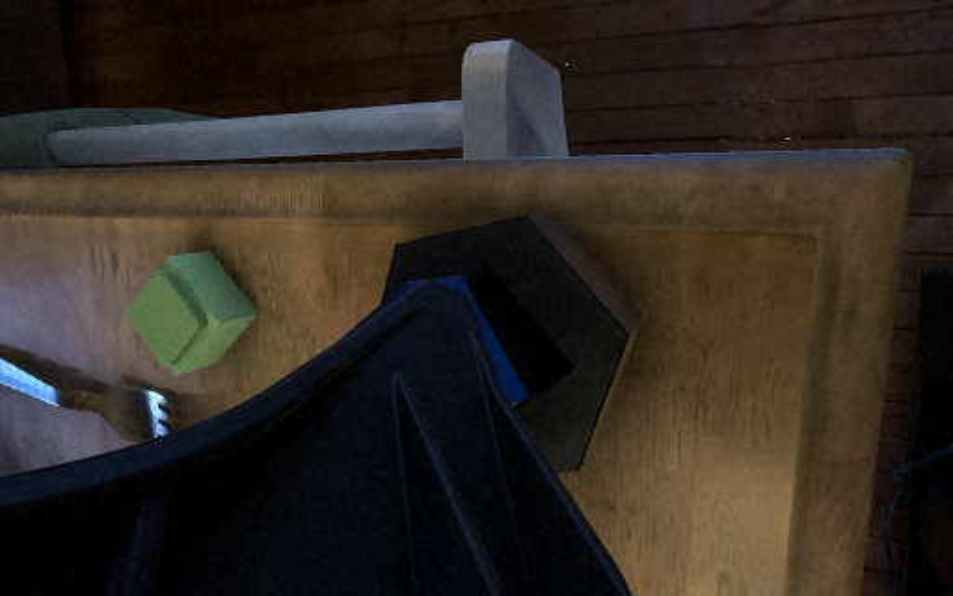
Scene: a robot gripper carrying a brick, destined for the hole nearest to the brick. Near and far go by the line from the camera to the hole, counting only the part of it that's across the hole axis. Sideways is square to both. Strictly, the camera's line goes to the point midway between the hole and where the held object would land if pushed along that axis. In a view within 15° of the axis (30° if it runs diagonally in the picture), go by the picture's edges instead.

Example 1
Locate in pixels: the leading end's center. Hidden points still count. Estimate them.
(448, 365)
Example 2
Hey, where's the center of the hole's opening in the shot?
(483, 354)
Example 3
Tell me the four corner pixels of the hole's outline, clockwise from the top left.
(400, 342), (486, 261), (575, 368), (479, 442)
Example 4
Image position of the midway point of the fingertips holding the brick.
(395, 329)
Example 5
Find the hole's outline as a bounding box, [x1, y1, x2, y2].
[400, 261, 575, 442]
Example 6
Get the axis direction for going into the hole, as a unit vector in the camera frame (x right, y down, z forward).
[0.39, -0.15, 0.91]
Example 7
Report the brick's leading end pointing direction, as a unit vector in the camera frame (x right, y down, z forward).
[0.56, -0.10, 0.82]
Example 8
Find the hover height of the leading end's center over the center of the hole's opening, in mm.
21.2 mm
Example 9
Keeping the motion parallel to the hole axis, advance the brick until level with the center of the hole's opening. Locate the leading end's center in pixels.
(481, 346)
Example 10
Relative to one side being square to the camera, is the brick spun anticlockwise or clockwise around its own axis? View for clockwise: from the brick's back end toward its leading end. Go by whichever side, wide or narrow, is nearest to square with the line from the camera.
anticlockwise
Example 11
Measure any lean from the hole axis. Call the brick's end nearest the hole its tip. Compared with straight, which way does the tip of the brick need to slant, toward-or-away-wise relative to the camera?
Away from the camera
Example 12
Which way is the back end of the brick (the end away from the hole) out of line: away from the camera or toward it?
Away from the camera
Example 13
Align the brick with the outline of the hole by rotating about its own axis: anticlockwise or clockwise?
anticlockwise
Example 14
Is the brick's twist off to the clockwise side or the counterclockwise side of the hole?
clockwise
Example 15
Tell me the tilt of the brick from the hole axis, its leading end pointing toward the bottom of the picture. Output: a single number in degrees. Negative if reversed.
8
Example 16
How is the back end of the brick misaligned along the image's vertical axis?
Tilted up
